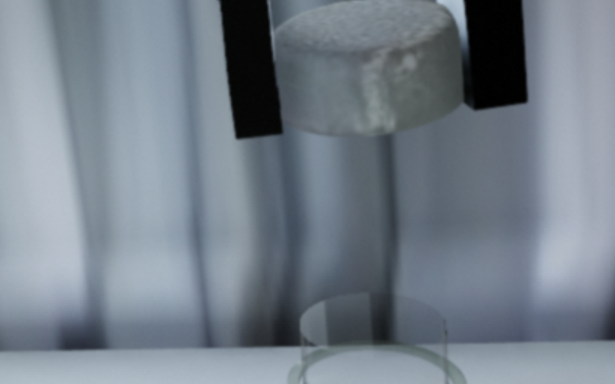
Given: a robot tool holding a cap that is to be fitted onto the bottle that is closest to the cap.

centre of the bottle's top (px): (370, 323)
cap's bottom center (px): (367, 98)
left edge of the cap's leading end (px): (272, 107)
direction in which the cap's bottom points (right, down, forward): [0.21, 0.91, 0.36]
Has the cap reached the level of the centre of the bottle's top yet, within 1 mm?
no
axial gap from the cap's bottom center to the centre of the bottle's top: 36.9 mm
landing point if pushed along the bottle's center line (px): (381, 319)
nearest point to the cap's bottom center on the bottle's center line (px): (357, 101)
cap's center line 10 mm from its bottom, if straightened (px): (364, 33)
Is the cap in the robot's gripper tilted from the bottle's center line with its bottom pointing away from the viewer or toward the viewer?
away
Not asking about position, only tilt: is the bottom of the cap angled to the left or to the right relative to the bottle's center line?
right
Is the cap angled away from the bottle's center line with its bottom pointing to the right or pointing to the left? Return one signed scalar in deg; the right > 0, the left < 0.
2
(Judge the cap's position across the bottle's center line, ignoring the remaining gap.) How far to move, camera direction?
1.2 mm toward the camera.
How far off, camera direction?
1.2 mm too far from the camera.
